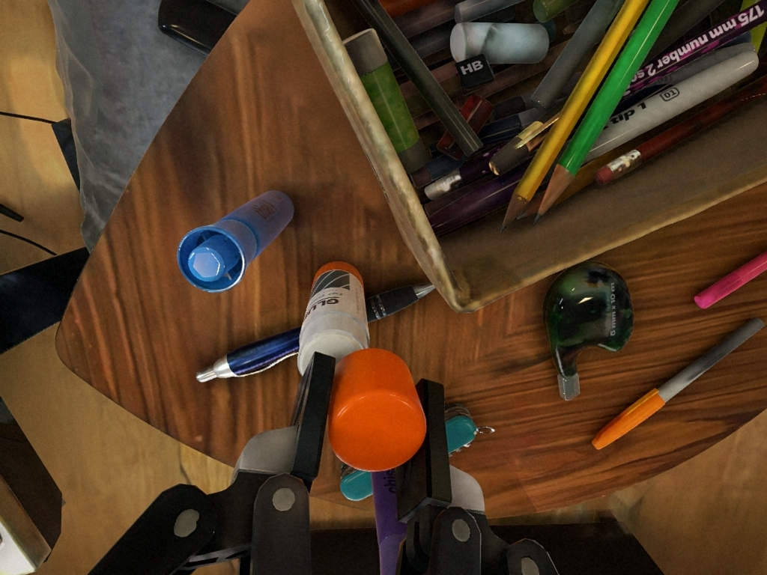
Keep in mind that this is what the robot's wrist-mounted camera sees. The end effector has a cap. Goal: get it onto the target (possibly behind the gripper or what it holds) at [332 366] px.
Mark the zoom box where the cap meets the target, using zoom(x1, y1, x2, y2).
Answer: zoom(250, 260, 480, 490)
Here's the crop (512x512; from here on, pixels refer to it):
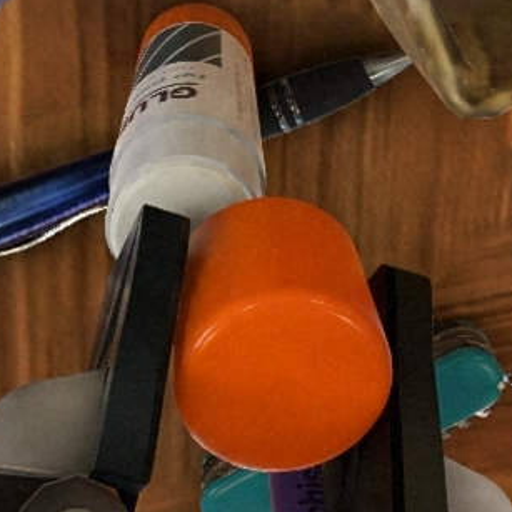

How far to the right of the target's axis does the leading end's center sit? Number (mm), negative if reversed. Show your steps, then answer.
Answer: Leading end at [267, 279], target at [183, 236]
Gap along the axis ≈ 8.2 mm
Pushed straight on, it lands at [264, 252]
Its miss has a component of 80.1 px to the right
Scale that way ≈ 6.51 px/mm
Offset = 80.1 / 6.51 = 12.3 mm
=> 12.3

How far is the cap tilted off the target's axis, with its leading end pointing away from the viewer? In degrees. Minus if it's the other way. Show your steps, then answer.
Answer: Leading end at [267, 279]
20 mm back along its center line: [285, 364]
If it were straight, that would be at [277, 359]
The difference has a component of 6.0 px away from the viewer
At about 6.76 px/mm, that's 6.0 / 6.76 = 0.9 mm
Its rear end leans asin(0.9 / 20) = 3° that way, so its leading end points toward the viewer
=> -3

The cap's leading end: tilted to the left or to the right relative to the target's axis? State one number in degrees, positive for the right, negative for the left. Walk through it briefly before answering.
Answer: Leading end at [267, 279]
20 mm back along its center line: [285, 364]
If it were straight, that would be at [277, 359]
The difference has a component of 8.4 px to the right
At about 7.84 px/mm, that's 8.4 / 7.84 = 1.1 mm
Its rear end leans asin(1.1 / 20) = 3° that way, so its leading end points to the left
=> -3

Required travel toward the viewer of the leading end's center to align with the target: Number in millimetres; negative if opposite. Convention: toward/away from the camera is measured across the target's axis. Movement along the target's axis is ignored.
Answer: 3.3

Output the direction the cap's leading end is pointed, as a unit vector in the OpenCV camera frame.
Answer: [-0.14, -0.33, 0.93]

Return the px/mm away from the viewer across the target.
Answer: 5.9
